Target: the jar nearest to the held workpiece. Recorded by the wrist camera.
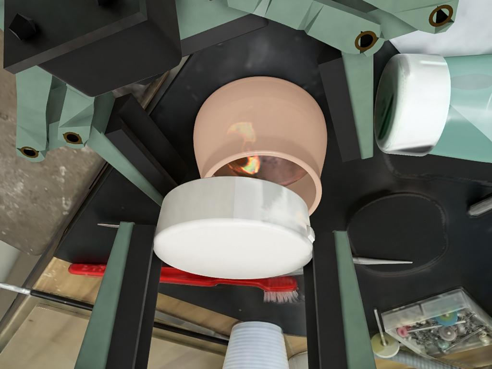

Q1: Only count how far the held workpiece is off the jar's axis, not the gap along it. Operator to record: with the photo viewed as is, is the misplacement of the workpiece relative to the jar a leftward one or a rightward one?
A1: Leftward

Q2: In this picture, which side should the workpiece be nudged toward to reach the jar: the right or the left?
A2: It should be nudged toward the right.

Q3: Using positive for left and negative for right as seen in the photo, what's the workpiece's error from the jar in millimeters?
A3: +10.1 mm

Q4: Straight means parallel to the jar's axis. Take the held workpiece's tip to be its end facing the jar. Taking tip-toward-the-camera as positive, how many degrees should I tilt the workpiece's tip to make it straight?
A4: -13 degrees

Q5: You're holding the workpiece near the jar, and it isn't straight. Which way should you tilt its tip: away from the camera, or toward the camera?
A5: away

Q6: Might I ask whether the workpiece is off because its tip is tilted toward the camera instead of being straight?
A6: Yes
